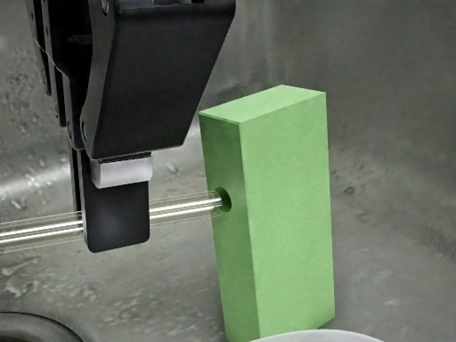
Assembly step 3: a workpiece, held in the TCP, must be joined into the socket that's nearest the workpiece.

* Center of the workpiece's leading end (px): x=217, y=203
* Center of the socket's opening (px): x=222, y=199
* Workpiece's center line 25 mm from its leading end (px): x=154, y=213
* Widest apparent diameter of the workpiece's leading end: 26 px
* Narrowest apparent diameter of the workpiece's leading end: 10 px
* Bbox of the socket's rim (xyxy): [213, 186, 231, 212]
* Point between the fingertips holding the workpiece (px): x=112, y=231
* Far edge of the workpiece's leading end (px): x=212, y=205
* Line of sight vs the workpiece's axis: 66.9 degrees
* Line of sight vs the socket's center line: 57.3 degrees
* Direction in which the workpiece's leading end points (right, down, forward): [0.90, -0.12, 0.42]
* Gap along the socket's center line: 2.8 mm
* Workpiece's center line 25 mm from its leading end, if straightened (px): x=162, y=227
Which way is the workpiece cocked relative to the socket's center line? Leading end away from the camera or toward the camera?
Toward
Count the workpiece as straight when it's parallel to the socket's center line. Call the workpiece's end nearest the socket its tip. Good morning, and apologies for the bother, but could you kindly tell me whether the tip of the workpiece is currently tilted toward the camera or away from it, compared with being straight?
Toward
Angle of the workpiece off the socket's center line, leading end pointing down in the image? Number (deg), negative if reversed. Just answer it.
13.5
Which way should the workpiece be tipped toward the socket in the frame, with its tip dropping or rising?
rising
